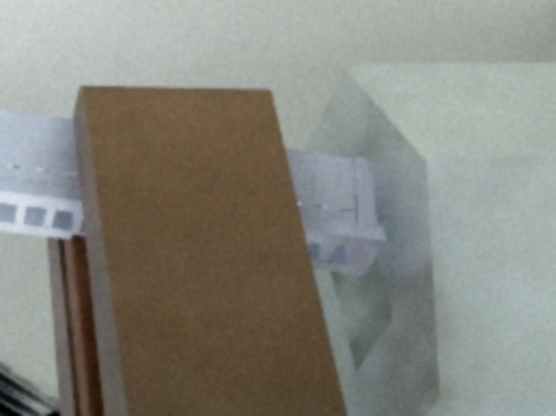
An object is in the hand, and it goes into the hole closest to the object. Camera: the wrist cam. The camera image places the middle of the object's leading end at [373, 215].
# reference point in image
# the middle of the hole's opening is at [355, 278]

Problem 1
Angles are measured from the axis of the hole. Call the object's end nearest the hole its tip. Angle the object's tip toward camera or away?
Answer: away
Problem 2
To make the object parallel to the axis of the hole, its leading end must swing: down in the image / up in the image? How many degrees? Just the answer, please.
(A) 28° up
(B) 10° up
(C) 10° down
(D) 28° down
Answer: B
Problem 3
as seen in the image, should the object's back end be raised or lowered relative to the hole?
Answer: it should be lowered.
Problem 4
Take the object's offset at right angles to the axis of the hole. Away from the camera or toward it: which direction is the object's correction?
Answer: Away from the camera.
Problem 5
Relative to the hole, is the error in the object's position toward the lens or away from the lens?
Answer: Toward the lens
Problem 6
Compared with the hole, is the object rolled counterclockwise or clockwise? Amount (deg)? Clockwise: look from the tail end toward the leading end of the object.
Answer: Counterclockwise, 2°
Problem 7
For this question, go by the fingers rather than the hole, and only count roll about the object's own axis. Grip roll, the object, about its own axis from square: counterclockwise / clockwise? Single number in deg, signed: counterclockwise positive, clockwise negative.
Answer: +1
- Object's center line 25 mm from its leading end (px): [33, 170]
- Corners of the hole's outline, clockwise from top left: [355, 183], [392, 317], [356, 373], [322, 242]
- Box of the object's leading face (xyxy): [362, 155, 386, 276]
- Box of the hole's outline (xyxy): [322, 183, 392, 373]
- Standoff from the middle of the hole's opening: 0.5 mm
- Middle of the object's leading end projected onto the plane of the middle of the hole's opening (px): [379, 215]
